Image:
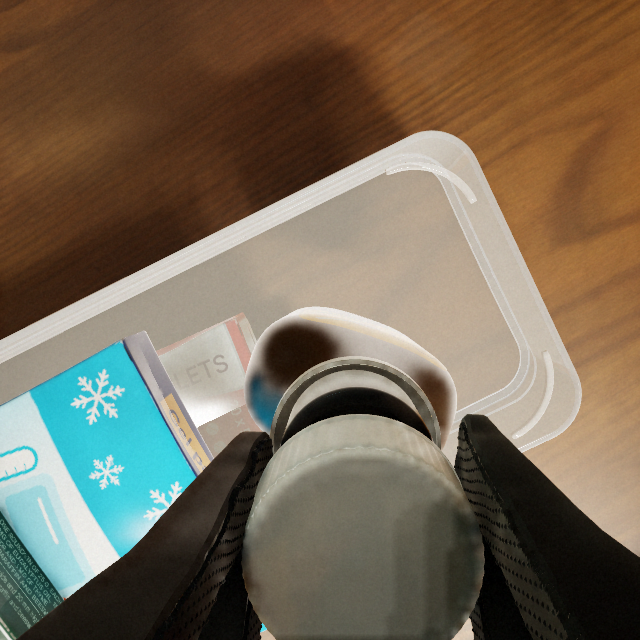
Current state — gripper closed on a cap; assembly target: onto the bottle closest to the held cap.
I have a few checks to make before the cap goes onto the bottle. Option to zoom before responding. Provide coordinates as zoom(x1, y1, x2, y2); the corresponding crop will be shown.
zoom(230, 300, 570, 640)
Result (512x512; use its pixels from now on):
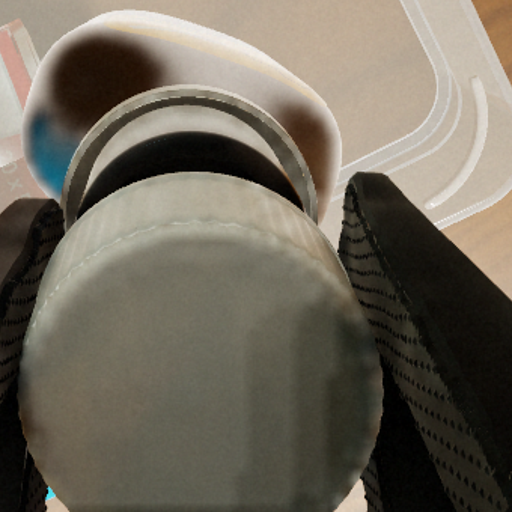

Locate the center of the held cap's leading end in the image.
[194, 327]

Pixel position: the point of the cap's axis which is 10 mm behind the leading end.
[198, 378]

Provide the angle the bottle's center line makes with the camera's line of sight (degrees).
17

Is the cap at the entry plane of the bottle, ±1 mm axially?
no

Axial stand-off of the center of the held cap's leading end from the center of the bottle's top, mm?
7.2 mm

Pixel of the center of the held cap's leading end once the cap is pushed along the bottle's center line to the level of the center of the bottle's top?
[192, 299]

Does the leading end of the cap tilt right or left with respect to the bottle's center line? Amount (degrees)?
1° right

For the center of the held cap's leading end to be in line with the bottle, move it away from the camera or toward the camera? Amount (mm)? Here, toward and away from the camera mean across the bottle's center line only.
5.2 mm toward

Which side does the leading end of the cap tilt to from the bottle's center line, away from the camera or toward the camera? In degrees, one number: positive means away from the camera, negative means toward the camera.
-3

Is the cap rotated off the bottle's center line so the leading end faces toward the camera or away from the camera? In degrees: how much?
3° toward
